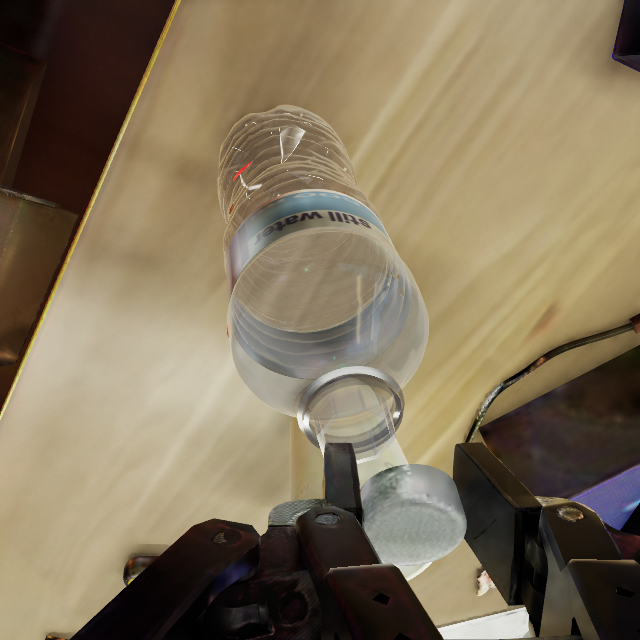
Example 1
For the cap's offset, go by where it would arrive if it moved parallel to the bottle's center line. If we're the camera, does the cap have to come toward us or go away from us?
toward us
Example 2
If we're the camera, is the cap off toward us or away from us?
away from us
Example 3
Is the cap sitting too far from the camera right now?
Yes
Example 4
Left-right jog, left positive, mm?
7.7 mm
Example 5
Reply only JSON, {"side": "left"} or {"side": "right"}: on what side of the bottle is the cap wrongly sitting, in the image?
{"side": "right"}
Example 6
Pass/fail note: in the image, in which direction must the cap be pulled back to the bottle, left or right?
Left
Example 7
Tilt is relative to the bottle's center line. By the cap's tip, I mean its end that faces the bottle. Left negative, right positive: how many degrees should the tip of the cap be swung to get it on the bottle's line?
-4°
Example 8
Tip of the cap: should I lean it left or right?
Left.
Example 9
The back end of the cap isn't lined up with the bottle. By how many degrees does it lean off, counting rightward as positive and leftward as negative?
-4°
